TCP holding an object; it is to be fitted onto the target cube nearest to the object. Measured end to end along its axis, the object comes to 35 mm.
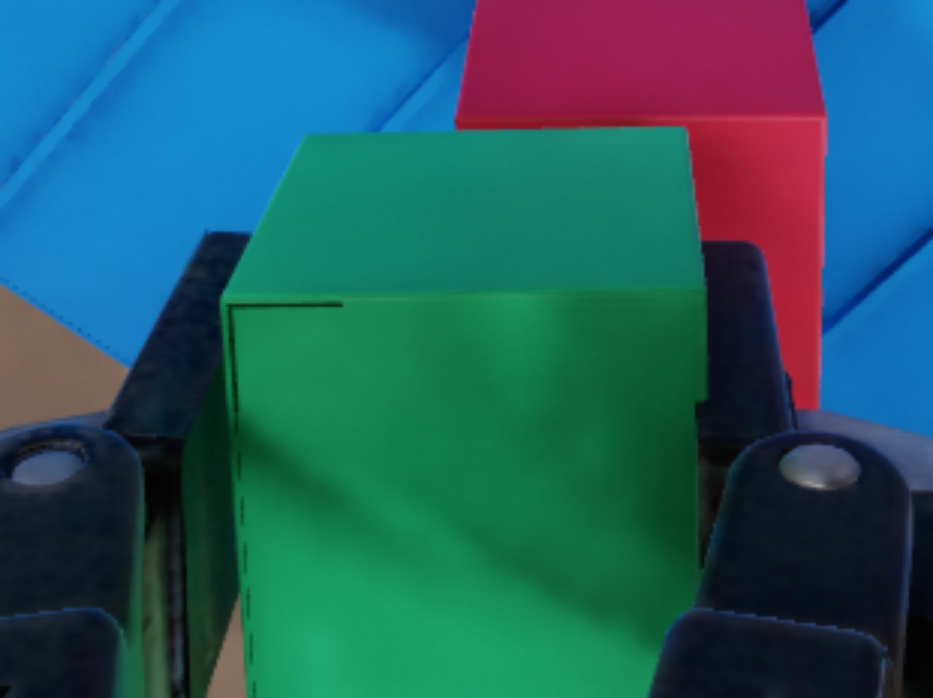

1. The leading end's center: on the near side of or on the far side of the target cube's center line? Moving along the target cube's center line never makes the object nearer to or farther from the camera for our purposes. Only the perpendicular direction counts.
near side
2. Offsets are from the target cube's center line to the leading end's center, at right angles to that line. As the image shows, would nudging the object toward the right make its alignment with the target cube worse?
No
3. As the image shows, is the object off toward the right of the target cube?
No
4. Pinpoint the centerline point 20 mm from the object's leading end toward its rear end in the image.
x=485, y=415
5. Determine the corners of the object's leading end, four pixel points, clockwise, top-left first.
x=302, y=131, x=686, y=124, x=693, y=480, x=322, y=485
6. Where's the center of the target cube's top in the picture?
x=642, y=272
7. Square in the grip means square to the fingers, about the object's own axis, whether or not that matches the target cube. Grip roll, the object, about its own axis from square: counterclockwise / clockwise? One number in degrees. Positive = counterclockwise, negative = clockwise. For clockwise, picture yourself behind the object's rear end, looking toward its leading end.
0
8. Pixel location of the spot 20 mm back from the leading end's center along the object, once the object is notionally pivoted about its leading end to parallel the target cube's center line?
x=484, y=460
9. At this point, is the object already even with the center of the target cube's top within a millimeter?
no
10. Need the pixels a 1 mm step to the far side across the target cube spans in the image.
8.5
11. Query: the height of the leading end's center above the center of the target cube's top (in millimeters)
8.8
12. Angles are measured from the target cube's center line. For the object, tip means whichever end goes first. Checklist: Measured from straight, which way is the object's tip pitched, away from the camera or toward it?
The tip is pitched 12° away from the camera.
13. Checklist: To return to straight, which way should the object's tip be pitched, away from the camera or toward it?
The tip should be pitched 12° toward the camera.
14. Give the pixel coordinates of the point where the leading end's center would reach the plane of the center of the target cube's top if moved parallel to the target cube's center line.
x=507, y=252
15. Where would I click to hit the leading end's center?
x=501, y=308
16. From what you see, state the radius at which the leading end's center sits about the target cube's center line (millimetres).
13.4
